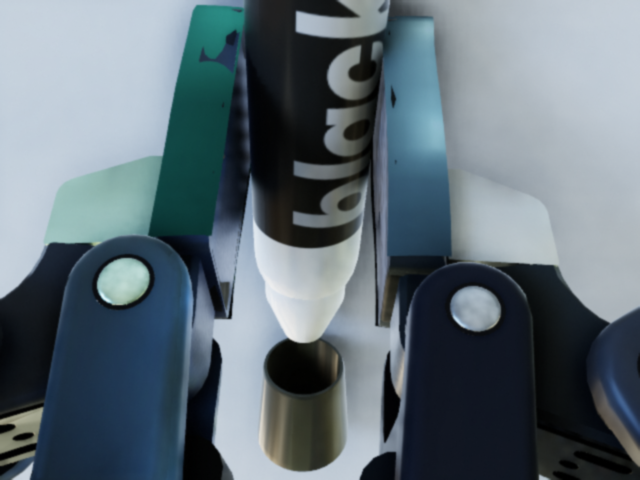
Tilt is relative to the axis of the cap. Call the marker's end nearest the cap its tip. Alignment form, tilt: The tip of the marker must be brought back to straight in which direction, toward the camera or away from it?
The tip must be brought back 3° toward the camera.
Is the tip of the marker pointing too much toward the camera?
No
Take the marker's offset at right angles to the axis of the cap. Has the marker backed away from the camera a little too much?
Yes
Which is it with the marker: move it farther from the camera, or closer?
Move it closer to the camera, 2.2 mm.
